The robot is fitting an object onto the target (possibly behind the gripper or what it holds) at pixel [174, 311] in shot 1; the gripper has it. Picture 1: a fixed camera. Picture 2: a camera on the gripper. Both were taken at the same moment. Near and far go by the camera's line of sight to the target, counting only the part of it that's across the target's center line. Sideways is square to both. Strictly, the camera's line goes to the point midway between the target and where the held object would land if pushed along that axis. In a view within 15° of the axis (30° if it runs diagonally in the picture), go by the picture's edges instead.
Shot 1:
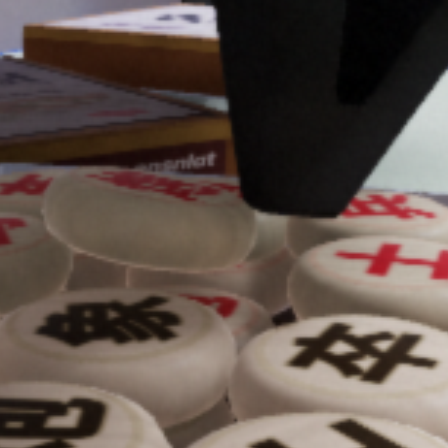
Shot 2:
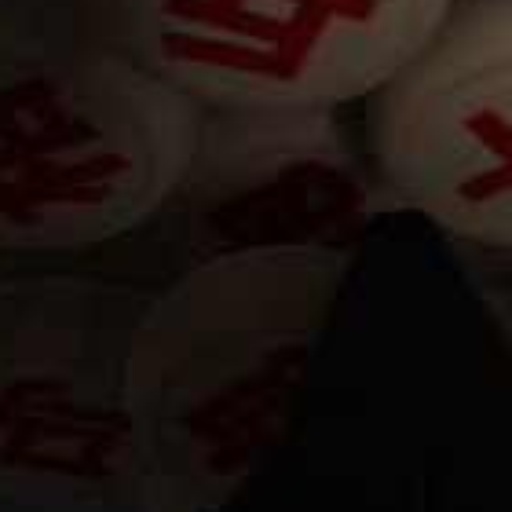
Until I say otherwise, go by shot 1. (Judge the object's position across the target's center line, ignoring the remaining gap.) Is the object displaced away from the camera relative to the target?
No
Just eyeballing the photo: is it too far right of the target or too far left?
It's too far left.
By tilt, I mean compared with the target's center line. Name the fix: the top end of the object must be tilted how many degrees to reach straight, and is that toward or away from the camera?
5 degrees toward the camera
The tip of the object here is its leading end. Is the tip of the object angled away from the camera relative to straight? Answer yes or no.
no
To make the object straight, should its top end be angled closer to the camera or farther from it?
It should be angled closer to the camera.
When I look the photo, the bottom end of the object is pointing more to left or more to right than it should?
left
